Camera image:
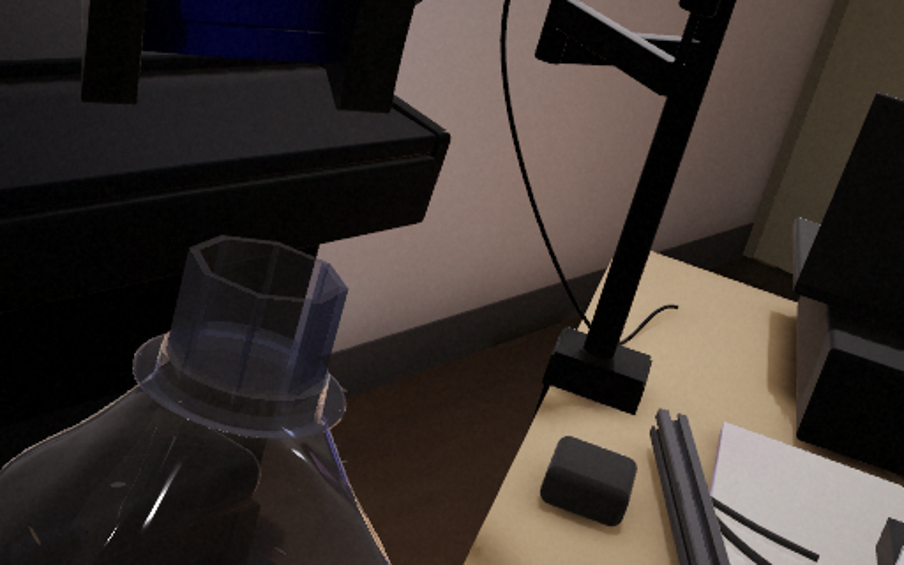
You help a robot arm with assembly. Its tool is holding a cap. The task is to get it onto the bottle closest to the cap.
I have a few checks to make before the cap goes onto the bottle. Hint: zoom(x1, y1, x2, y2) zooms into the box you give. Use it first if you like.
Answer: zoom(0, 0, 520, 520)
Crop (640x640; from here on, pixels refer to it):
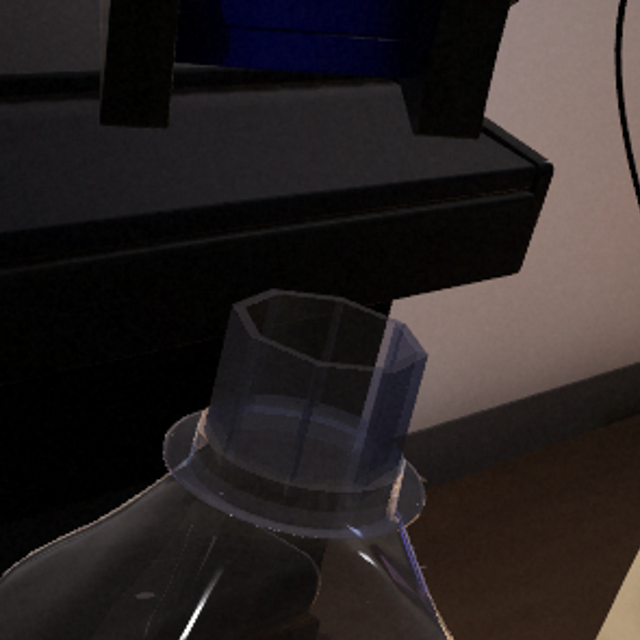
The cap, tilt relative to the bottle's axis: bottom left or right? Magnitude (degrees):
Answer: 11° right
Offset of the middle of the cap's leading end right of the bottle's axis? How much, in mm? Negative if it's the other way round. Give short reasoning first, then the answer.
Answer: Bottom at [289, 69], bottle at [330, 329]
Gap along the axis ≈ 29.1 mm
Pushed straight on, it lands at [235, 301]
Its miss has a component of 99.6 px left
Scale that way ≈ 8.44 px/mm
Offset = 99.6 / 8.44 = 11.8 mm
Final answer: -11.8
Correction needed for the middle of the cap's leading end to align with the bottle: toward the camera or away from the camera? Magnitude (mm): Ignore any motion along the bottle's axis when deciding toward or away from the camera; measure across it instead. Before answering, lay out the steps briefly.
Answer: Bottom at [289, 69], bottle at [330, 329]
Gap along the axis ≈ 29.1 mm
Pushed straight on, it lands at [235, 301]
Its miss has a component of 4.7 px away from the camera
Scale that way ≈ 2.98 px/mm
Offset = 4.7 / 2.98 = 1.6 mm
Final answer: 1.6 mm toward
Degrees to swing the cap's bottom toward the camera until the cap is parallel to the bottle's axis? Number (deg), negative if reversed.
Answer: -13
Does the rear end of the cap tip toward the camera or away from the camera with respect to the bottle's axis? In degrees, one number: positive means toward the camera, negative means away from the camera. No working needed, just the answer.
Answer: -13
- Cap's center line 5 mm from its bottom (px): [291, 25]
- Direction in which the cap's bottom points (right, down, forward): [-0.07, 0.99, 0.15]
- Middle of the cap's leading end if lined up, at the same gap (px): [389, 99]
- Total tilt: 16°
